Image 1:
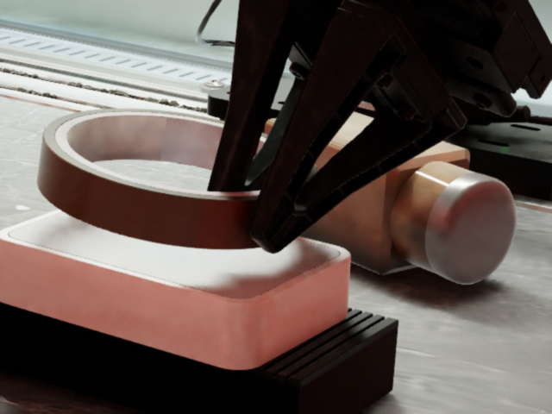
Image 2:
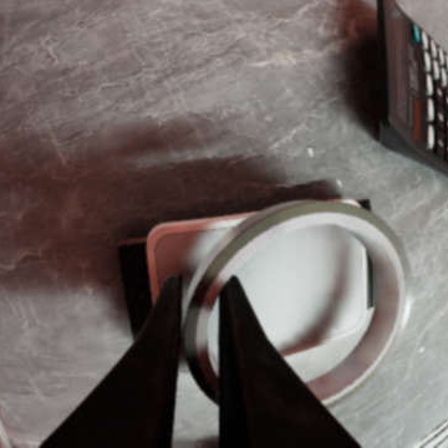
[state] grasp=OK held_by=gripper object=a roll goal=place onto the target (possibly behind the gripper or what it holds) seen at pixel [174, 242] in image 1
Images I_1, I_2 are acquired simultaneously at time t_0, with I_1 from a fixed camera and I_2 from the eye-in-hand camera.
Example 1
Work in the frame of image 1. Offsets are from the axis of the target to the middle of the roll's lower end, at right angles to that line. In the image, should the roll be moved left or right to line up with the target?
Right
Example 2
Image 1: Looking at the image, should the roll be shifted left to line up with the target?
No
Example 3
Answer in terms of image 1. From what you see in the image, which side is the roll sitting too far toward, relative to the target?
The left
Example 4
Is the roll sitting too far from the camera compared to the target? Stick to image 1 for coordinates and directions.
Yes
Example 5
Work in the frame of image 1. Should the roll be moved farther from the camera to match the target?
No
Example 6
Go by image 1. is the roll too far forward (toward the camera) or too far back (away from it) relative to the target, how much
too far back, 8.4 mm
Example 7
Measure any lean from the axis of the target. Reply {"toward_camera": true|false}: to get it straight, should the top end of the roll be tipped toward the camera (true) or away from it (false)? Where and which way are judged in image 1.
{"toward_camera": false}
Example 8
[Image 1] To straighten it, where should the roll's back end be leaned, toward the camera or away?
It should be leaned away from the camera.
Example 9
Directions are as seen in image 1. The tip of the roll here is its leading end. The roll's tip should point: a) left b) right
b
